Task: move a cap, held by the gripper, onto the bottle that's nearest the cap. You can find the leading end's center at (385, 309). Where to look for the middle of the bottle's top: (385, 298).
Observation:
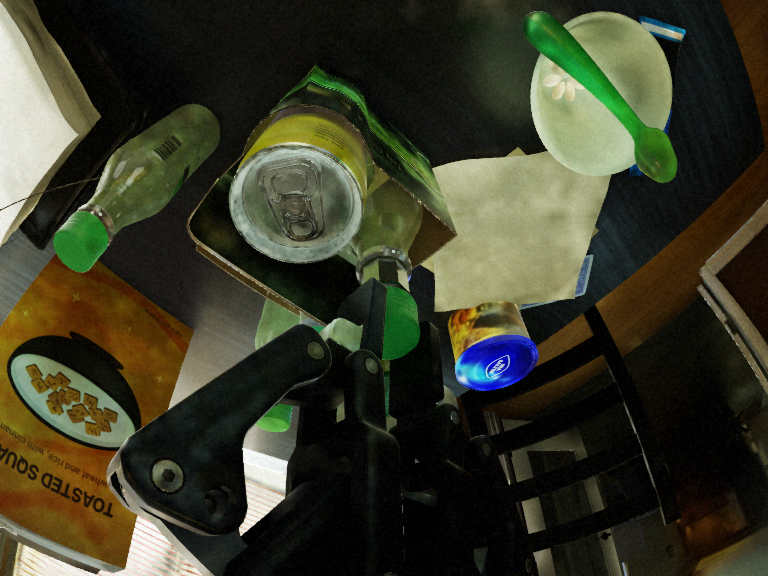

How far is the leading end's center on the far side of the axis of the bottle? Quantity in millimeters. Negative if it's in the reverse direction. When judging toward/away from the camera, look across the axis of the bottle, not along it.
3.7
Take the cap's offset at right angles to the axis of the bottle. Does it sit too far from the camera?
Yes.
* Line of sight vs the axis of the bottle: 44°
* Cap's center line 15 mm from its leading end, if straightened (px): (387, 336)
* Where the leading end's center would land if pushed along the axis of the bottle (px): (385, 304)
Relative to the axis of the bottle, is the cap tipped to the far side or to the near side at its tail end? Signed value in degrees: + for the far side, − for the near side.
-8
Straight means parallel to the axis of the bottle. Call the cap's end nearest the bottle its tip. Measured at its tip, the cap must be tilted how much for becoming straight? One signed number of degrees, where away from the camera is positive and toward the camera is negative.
-8°
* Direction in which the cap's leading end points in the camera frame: [-0.04, -0.56, 0.83]
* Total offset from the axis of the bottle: 3.7 mm
